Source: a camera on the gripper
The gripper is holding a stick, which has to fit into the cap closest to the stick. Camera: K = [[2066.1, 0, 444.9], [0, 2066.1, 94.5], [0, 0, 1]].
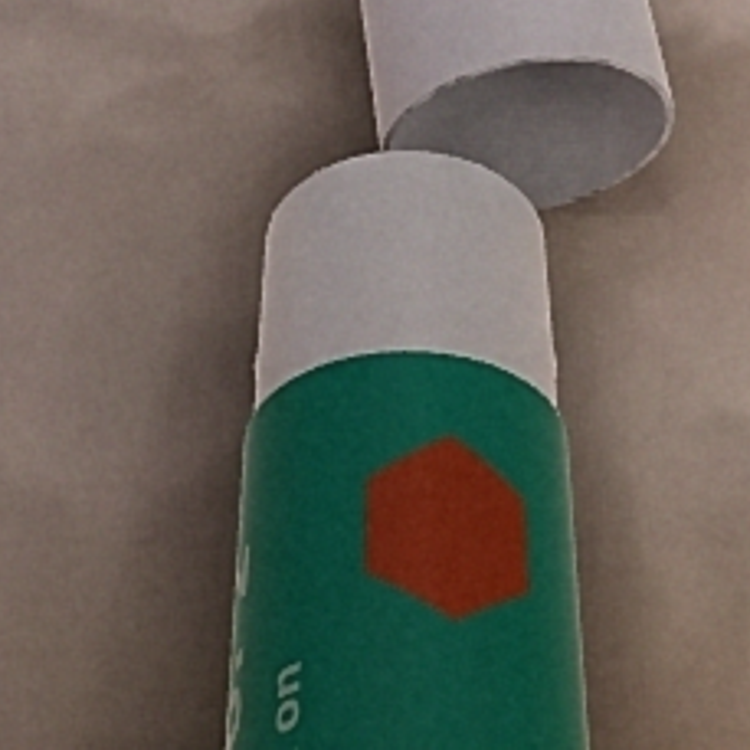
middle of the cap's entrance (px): (528, 139)
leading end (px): (405, 241)
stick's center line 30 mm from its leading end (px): (407, 665)
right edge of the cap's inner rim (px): (667, 116)
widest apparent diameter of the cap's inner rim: 282 px
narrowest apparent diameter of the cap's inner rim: 142 px
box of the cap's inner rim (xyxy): [391, 60, 667, 210]
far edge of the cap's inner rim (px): (536, 207)
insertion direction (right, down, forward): [-0.14, -0.83, 0.53]
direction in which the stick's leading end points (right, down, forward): [-0.02, -0.71, 0.70]
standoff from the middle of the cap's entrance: 5.7 mm
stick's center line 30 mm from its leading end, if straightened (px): (472, 705)
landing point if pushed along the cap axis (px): (394, 166)
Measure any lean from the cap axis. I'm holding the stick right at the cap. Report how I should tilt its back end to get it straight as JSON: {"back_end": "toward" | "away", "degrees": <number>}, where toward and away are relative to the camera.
{"back_end": "away", "degrees": 12}
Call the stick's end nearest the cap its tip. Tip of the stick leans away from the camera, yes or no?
Yes
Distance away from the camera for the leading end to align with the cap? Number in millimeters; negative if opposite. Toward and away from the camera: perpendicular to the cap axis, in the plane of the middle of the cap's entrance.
-0.6
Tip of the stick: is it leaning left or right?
Right.
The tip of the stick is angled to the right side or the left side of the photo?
It is angled to the right side.
